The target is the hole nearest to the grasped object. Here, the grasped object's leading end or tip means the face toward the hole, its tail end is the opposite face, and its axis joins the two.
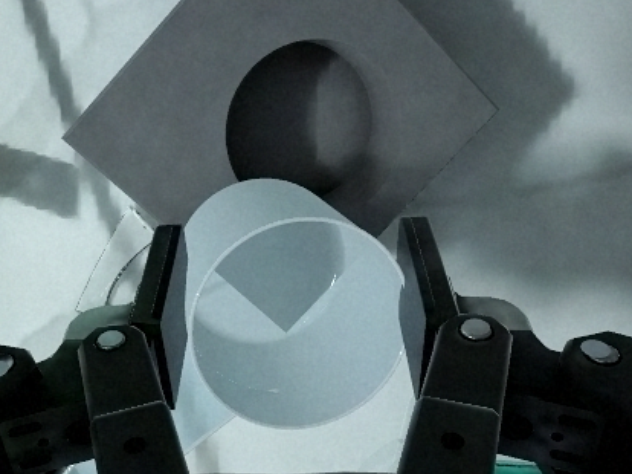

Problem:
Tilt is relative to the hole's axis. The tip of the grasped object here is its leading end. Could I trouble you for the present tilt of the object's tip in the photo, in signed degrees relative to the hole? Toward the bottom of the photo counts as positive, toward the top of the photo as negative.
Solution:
-2°
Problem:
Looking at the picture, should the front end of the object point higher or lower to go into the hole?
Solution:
lower
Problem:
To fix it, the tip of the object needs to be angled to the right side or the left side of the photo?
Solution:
It needs to be angled to the right side.
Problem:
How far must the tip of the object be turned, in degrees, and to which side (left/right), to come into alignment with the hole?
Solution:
2 degrees, right
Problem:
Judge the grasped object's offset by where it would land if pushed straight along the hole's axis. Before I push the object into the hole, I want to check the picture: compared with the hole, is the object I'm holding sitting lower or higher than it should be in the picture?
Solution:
lower
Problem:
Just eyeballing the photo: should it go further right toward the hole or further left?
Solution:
It should go further right.
